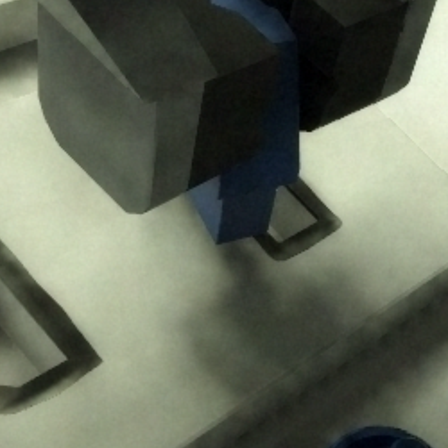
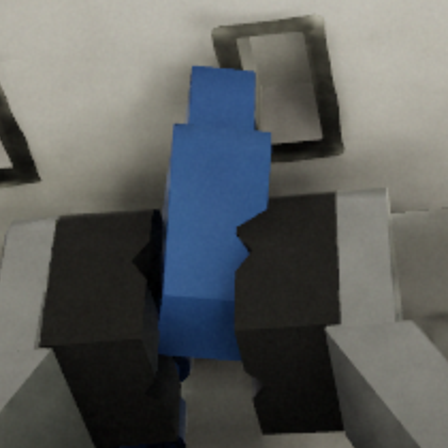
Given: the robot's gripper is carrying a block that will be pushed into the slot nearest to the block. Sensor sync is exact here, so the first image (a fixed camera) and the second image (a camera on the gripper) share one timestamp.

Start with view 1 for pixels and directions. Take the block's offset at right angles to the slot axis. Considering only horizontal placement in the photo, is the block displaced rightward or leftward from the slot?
It's displaced leftward.

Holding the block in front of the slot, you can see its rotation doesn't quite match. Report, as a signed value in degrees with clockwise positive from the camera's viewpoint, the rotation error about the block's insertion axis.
+16 degrees

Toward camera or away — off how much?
6 mm toward the camera.

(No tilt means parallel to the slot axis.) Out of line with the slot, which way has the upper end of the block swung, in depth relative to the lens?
Away from the lens

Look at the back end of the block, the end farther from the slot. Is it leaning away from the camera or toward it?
Away

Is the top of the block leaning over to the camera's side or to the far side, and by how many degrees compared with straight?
To the far side, 3 degrees.

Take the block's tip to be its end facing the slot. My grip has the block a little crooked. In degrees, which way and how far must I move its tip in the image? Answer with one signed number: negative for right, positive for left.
3°

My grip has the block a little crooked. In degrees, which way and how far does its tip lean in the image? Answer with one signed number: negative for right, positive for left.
-3°
